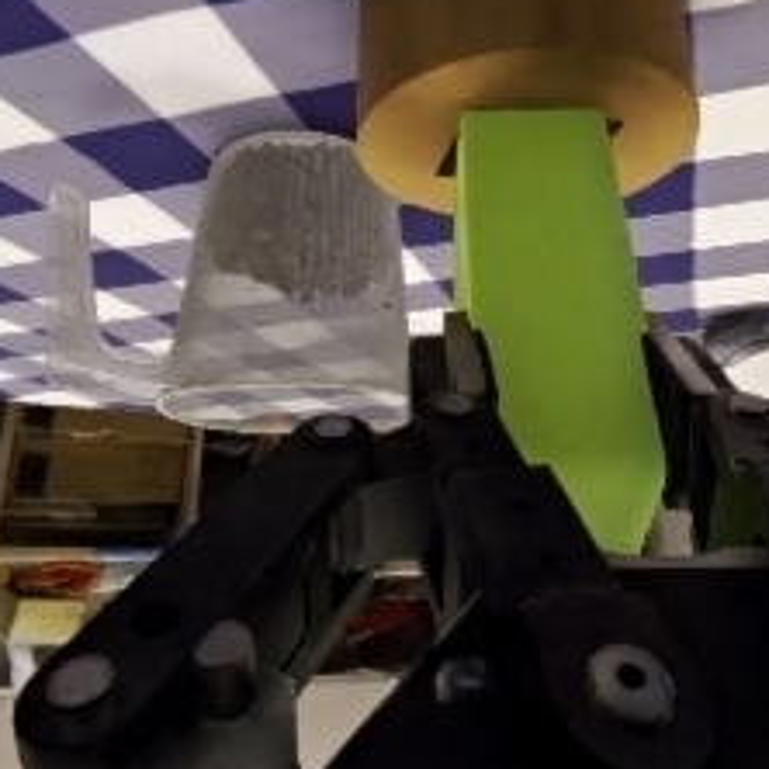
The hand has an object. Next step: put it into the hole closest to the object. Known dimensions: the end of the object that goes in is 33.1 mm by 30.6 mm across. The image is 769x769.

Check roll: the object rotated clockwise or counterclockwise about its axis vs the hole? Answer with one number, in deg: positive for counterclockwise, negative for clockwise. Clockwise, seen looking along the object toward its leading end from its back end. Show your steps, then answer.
Across its leading end, its midline runs from (459, 148) to (588, 148)
Matched to the hole, that would run from (461, 140) to (585, 156)
So it's rolled about 11° counterclockwise
=> 11
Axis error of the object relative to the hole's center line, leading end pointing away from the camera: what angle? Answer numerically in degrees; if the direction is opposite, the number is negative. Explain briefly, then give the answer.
If it were straight, the object would be seen about 61° from end-on
It's seen about 50° from end-on
Its back end leans 61 - 50 = 11° toward the camera, so its leading end points away from the camera
=> 11
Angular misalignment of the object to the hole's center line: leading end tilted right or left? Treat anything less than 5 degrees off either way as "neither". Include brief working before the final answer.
Leading end at (524, 148)
50 mm back along its center line: (546, 335)
If it were straight, that would be at (539, 353)
The difference has a component of 7.7 px right
At about 4.86 px/mm, that's 7.7 / 4.86 = 1.6 mm
Its back end leans asin(1.6 / 50) = 2° that way, so its leading end points left
=> neither
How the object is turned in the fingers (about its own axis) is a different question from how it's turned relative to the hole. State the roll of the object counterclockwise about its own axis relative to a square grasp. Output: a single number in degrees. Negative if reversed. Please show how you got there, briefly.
Across its leading end, its midline runs from (459, 148) to (588, 148)
Square in the fingers, that would run from (459, 147) to (588, 149)
So it's rolled about 1° counterclockwise
=> 1
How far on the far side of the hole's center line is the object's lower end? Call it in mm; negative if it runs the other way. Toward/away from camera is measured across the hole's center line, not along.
-7.2
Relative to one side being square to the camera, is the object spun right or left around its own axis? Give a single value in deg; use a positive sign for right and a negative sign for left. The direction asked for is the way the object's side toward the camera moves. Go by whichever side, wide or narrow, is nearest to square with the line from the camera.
12
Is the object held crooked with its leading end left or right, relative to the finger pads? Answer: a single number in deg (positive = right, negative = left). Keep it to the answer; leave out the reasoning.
0
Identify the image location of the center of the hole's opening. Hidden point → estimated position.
(524, 150)
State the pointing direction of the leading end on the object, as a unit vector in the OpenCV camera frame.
[0.00, -0.82, 0.58]
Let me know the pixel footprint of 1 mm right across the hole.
4.1
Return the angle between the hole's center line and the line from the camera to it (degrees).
61 degrees
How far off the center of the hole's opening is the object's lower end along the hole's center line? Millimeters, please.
3.3 mm
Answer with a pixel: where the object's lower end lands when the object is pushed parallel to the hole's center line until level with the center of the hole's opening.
(523, 136)
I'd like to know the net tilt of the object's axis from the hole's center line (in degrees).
11 degrees
